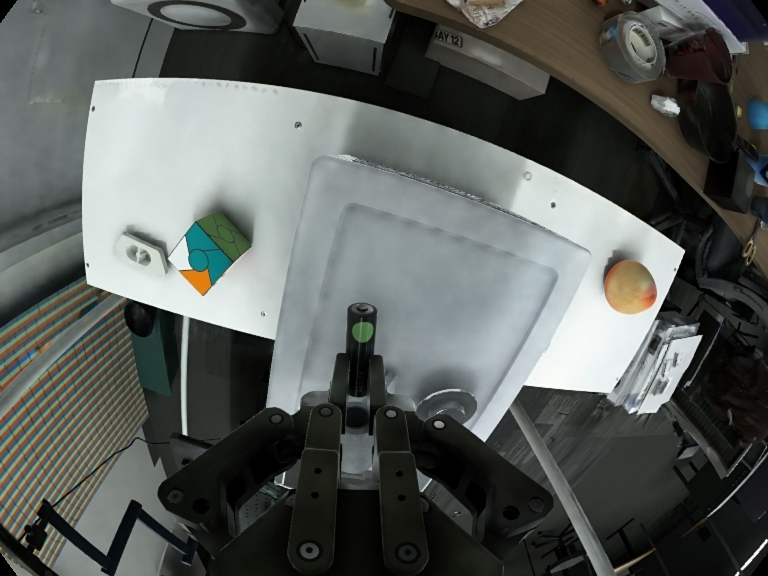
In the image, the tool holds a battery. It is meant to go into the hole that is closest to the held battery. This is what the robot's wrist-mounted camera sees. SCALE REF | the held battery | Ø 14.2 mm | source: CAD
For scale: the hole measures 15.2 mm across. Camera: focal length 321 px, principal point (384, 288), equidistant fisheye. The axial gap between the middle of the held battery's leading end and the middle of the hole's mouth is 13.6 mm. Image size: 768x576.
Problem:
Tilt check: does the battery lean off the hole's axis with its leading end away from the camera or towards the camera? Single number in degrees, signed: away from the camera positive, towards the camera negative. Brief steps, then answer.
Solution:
If it were straight, the battery would be seen about 48° from end-on
It's seen about 48° from end-on
Its rear end leans 48 - 48 = 0°
So: 0
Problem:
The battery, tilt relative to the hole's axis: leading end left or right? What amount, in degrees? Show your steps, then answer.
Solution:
Leading end at (357, 389)
50 mm back along its center line: (362, 307)
If it were straight, that would be at (363, 307)
The difference has a component of 0.6 px left
At about 2.18 px/mm, that's 0.6 / 2.18 = 0.3 mm
Its rear end leans asin(0.3 / 50) = 0° that way
So: 0°
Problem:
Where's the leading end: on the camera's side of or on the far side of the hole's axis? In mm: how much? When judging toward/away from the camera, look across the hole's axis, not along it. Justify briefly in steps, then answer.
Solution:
Leading end at (357, 389), hole at (355, 417)
Gap along the axis ≈ 13.6 mm
Pushed straight in, it lands at (356, 407)
Its miss has a component of 10.2 px away from the camera
Scale that way ≈ 1.26 px/mm
Offset = 10.2 / 1.26 = 8.1 mm
So: Far side, 8.1 mm
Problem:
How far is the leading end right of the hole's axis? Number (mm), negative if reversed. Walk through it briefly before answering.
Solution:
Leading end at (357, 389), hole at (355, 417)
Gap along the axis ≈ 13.6 mm
Pushed straight in, it lands at (356, 407)
Its miss has a component of 0.3 px right
Scale that way ≈ 1.8 px/mm
Offset = 0.3 / 1.8 = 0.2 mm
So: 0.2
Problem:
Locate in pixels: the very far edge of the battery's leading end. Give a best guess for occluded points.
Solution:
(358, 381)
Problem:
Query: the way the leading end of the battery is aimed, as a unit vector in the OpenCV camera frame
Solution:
[-0.09, 0.91, 0.40]
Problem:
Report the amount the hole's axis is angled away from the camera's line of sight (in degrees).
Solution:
43°
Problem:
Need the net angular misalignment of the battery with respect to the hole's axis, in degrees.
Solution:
0°
